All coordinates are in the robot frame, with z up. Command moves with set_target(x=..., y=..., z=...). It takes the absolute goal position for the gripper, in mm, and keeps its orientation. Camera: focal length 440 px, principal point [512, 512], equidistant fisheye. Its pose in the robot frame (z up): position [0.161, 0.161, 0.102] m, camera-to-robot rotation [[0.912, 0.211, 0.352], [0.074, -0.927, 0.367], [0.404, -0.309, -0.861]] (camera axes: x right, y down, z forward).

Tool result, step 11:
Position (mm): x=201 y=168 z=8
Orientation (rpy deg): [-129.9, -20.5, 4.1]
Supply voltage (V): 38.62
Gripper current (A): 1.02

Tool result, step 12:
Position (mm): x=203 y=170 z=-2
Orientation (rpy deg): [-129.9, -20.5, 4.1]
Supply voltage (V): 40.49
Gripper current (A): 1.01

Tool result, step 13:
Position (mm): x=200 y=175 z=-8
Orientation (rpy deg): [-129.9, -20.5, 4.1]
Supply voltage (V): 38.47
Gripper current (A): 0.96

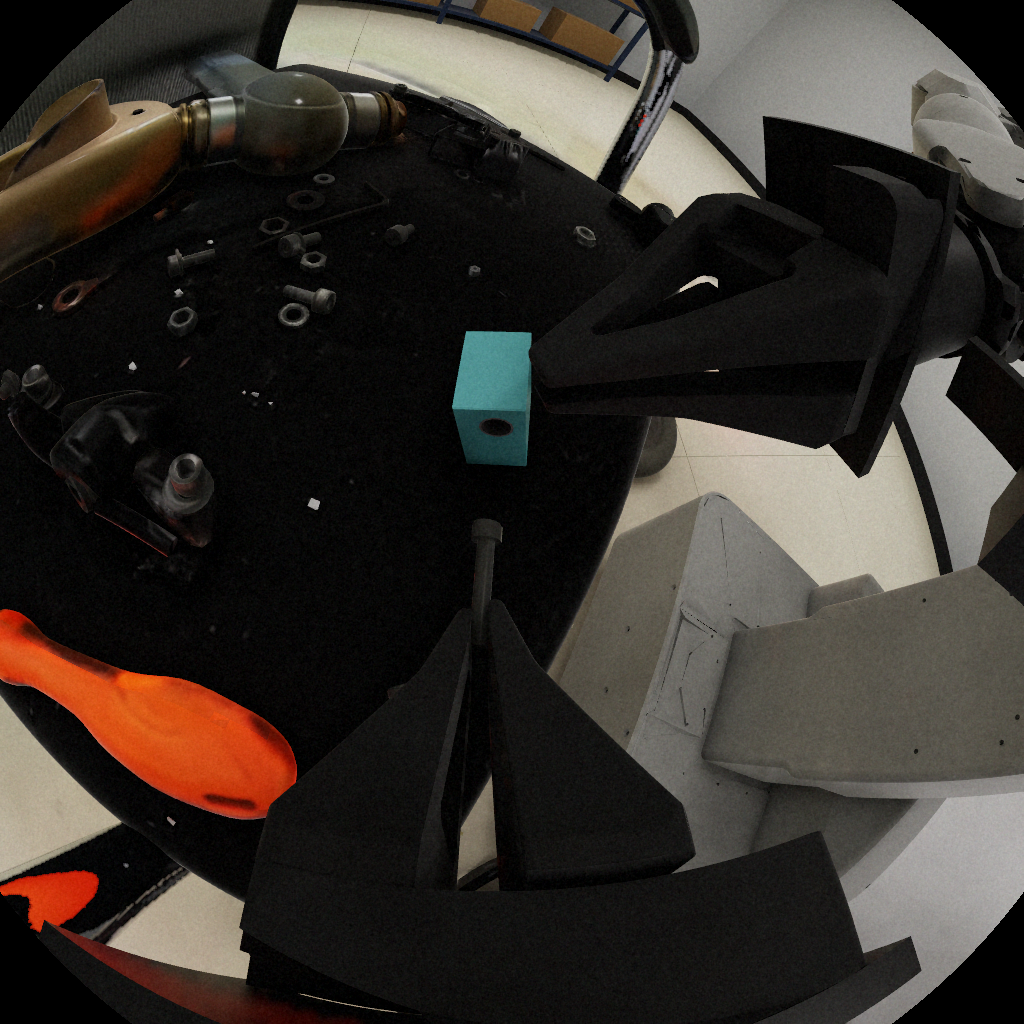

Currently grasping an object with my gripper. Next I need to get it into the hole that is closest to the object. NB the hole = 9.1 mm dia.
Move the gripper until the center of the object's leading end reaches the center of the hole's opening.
set_target(x=200, y=205, z=-8)
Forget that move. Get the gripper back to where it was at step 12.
set_target(x=203, y=170, z=-2)
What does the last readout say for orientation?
[-129.9, -20.5, 4.1]
